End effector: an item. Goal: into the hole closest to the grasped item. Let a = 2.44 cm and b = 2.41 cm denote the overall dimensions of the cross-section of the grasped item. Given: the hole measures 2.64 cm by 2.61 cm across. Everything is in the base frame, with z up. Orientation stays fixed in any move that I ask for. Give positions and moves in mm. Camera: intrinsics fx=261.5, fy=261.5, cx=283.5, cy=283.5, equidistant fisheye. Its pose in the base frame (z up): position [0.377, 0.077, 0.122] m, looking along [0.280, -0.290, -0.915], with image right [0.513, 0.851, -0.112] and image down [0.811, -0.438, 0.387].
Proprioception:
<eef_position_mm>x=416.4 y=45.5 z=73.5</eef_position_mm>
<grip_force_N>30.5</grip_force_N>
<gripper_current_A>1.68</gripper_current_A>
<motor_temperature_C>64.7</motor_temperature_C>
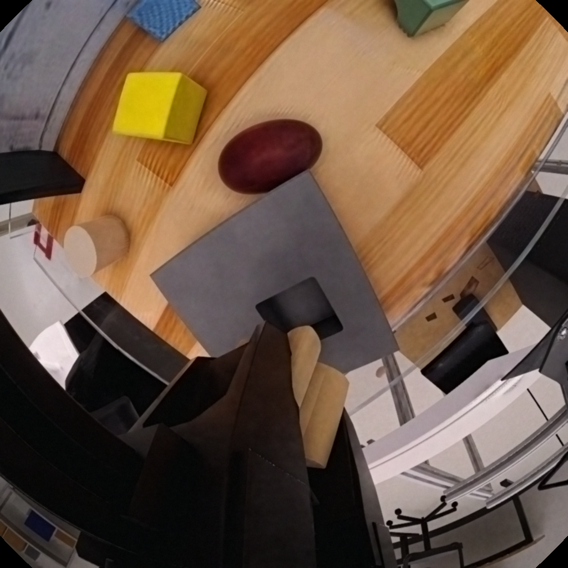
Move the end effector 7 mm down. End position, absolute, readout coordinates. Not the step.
x=416.4 y=45.5 z=66.5
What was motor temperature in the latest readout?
64.7 C
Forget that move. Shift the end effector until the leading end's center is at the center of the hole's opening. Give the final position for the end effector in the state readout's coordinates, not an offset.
x=419.6 y=43.1 z=41.9
